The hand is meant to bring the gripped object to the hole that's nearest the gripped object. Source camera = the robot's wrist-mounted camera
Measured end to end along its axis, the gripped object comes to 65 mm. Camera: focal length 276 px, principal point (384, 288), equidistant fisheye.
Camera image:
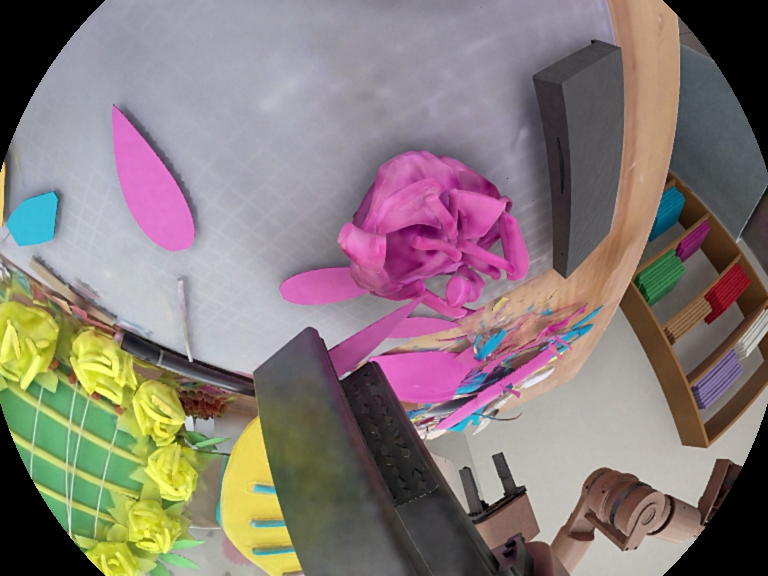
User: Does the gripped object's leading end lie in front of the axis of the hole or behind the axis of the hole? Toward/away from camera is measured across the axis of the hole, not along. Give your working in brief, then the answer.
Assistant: Leading end at (427, 293), hole at (562, 168)
Gap along the axis ≈ 65.2 mm
Pushed straight in, it lands at (569, 170)
Its miss has a component of 3.8 px toward the viewer
Scale that way ≈ 1.62 px/mm
Offset = 3.8 / 1.62 = 2.3 mm
=> In front

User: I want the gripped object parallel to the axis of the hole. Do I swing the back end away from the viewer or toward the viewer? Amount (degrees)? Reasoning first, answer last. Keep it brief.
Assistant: Leading end at (427, 293)
30 mm back along its center line: (350, 353)
If it were straight, that would be at (351, 354)
The difference has a component of 0.6 px away from the viewer
At about 1.11 px/mm, that's 0.6 / 1.11 = 0.5 mm
Its back end leans asin(0.5 / 30) = 1° that way, so its leading end points toward the viewer
=> 1 degree toward

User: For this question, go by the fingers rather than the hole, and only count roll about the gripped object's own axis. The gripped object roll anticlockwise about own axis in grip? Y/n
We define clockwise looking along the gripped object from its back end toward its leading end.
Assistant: No
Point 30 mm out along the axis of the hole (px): (506, 216)
